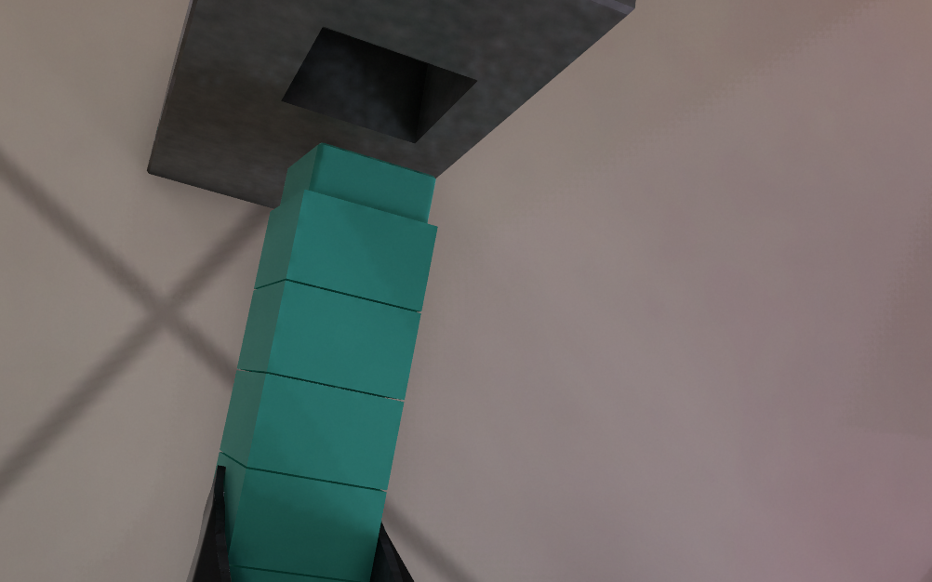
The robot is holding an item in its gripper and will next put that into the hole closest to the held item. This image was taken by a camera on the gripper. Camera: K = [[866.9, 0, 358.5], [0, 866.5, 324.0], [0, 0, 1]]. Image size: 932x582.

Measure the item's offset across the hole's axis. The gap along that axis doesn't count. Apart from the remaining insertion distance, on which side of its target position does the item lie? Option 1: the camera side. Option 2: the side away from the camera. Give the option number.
2
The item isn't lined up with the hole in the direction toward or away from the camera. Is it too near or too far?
Too far
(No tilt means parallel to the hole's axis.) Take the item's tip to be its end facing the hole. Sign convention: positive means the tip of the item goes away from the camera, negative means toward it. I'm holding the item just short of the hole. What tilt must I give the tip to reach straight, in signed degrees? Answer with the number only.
9
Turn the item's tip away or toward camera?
away
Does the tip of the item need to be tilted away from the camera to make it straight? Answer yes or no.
yes
